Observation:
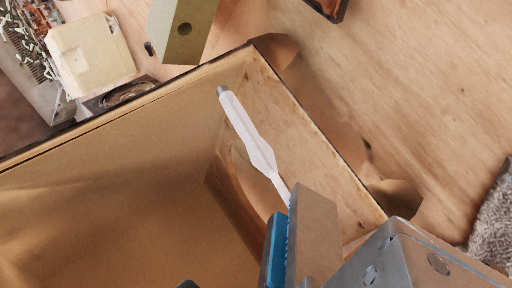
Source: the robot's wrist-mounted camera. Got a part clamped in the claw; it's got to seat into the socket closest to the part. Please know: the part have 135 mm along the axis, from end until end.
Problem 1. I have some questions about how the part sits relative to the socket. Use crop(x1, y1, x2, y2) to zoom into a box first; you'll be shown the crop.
crop(120, 0, 290, 170)
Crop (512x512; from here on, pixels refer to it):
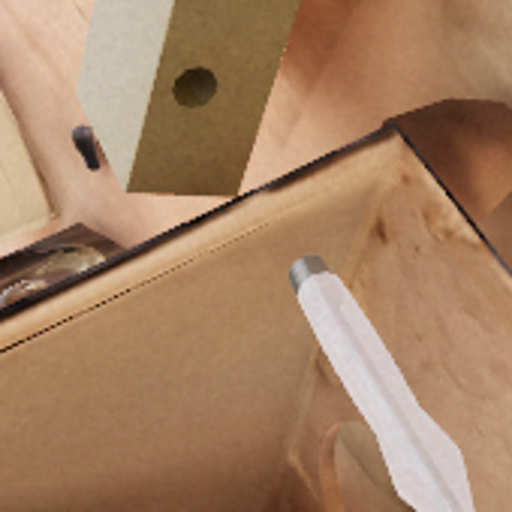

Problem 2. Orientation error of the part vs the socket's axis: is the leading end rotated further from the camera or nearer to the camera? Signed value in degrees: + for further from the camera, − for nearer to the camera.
+4

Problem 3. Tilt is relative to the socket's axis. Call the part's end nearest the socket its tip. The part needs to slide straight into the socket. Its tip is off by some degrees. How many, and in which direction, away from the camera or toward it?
4 degrees, away from the camera.

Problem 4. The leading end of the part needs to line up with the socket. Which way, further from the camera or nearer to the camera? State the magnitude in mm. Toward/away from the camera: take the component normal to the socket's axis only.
nearer, 1.0 mm

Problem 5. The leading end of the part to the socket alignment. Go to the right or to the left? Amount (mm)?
left, 0.6 mm

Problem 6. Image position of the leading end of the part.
(306, 270)

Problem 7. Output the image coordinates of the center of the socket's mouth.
(195, 87)

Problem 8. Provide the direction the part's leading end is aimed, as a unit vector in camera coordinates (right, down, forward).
[-0.40, -0.66, 0.63]

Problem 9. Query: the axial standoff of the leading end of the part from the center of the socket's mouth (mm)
70.6 mm

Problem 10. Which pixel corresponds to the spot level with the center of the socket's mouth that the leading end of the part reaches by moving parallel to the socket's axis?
(199, 89)

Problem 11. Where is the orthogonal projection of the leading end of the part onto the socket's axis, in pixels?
(302, 269)
